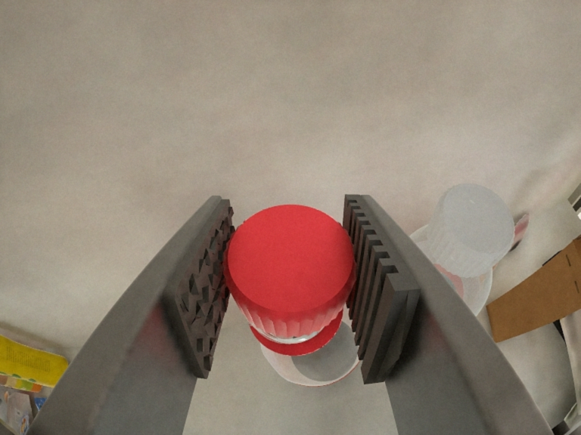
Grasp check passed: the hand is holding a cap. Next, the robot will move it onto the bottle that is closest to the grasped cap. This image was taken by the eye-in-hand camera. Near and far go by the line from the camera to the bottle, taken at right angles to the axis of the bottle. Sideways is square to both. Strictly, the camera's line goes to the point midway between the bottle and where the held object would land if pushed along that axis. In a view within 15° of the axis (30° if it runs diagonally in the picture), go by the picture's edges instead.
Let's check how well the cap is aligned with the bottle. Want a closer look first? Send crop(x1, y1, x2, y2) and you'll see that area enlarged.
crop(220, 180, 400, 360)
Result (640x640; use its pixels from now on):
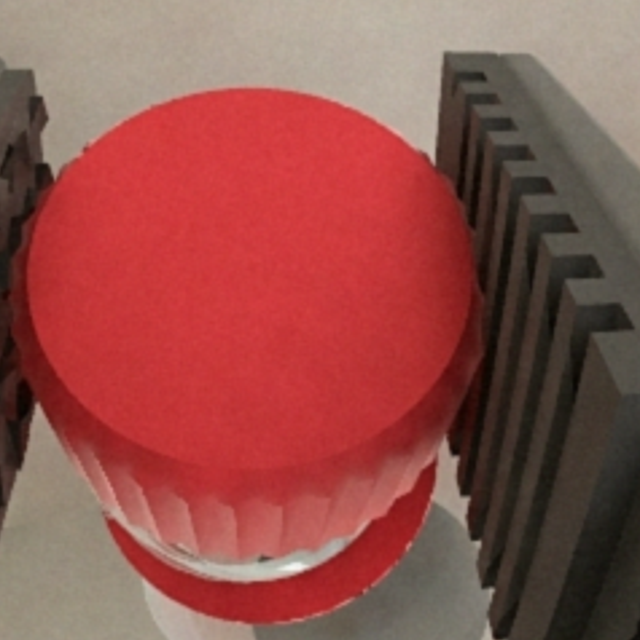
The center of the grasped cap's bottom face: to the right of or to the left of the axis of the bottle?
right
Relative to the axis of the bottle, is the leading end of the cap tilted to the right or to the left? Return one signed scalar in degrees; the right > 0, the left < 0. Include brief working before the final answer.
Leading end at (251, 367)
10 mm back along its center line: (250, 305)
If it were straight, that would be at (223, 317)
The difference has a component of 29.3 px to the right
At about 15.2 px/mm, that's 29.3 / 15.2 = 1.9 mm
Its rear end leans asin(1.9 / 10) = 11° that way, so its leading end points to the left
So: -11
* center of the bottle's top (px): (230, 407)
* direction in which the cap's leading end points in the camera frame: [0.01, 0.63, 0.78]
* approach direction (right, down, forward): [0.18, 0.55, 0.82]
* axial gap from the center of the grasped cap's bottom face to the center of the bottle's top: 3.6 mm
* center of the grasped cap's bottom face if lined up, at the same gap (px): (220, 393)
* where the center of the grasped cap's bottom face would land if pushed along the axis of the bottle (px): (259, 382)
